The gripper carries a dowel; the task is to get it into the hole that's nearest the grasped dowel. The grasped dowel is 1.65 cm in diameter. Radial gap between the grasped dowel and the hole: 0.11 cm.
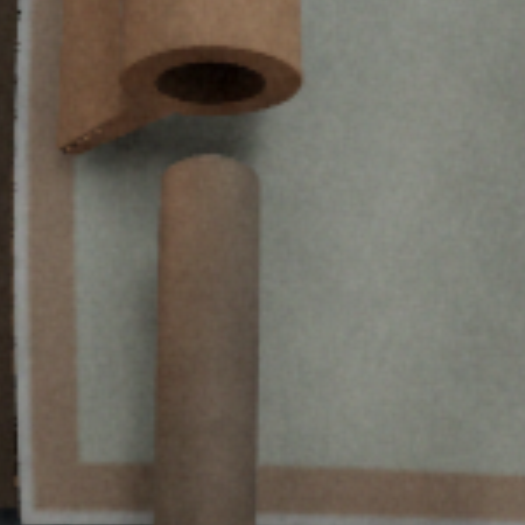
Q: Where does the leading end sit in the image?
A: (211, 161)

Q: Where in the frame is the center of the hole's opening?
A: (210, 83)

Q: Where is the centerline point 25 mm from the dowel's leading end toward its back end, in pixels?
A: (208, 304)

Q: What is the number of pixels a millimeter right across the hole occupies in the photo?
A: 5.9

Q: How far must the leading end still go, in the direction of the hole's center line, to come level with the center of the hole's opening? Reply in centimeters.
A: 1.5 cm

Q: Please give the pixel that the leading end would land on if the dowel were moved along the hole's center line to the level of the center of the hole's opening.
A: (211, 79)

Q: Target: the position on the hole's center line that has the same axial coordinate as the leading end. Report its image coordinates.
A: (210, 164)

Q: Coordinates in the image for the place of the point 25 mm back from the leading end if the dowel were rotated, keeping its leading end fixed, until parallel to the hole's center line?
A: (210, 305)

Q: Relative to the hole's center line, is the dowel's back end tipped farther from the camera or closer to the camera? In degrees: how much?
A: 1.6° closer

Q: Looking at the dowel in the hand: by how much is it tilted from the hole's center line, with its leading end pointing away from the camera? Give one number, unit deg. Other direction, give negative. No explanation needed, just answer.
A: 1.6

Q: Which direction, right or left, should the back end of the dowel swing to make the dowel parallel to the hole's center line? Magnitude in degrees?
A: 0.8° right
